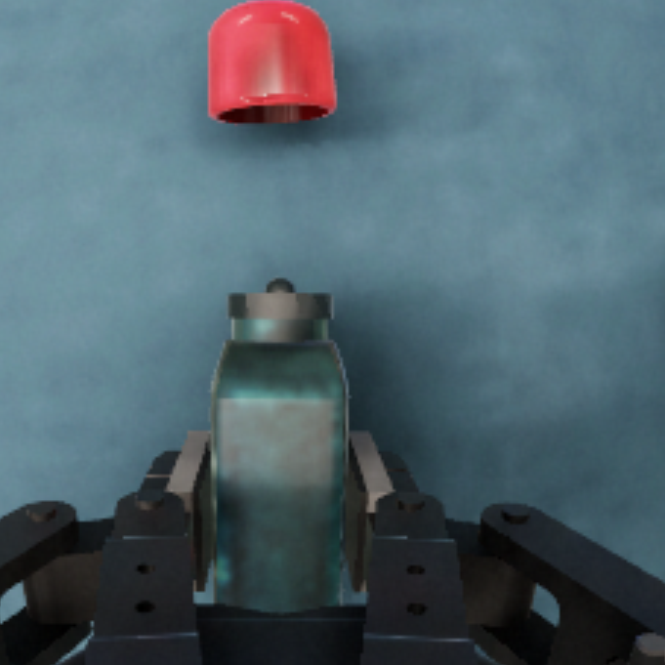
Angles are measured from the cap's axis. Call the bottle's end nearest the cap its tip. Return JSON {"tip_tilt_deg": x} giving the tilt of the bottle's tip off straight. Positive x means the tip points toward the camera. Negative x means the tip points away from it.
{"tip_tilt_deg": -7}
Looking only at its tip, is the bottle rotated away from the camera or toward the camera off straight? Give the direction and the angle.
Away from the camera, 7°
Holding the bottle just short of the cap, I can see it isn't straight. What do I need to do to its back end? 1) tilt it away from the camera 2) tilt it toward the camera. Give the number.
1
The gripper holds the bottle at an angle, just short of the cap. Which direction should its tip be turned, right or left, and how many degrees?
Left, 3 degrees
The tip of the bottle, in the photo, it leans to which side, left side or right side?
right
